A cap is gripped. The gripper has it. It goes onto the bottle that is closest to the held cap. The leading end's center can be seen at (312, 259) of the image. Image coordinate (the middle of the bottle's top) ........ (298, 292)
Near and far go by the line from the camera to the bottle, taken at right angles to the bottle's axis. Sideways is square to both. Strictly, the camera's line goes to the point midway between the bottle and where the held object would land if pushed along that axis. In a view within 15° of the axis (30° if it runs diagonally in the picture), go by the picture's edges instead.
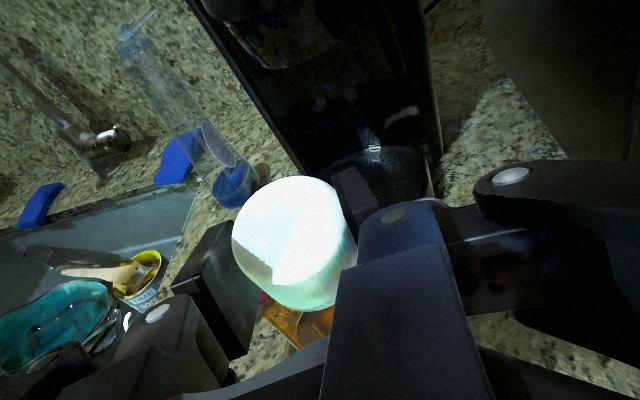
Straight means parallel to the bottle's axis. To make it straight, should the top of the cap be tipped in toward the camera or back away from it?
It should be tipped 18 degrees back away from the camera.

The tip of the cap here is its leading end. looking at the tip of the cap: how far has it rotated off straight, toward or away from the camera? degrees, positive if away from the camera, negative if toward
+18°

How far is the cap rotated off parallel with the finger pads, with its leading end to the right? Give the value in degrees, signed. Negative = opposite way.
-3

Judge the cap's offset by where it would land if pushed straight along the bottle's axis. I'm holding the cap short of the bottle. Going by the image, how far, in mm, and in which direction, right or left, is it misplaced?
9.2 mm, right
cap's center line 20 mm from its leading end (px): (293, 232)
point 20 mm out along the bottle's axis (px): (269, 255)
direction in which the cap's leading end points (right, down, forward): [0.22, 0.48, 0.85]
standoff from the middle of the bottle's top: 9.2 mm
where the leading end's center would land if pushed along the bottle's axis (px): (323, 276)
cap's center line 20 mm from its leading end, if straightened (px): (283, 217)
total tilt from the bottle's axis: 18°
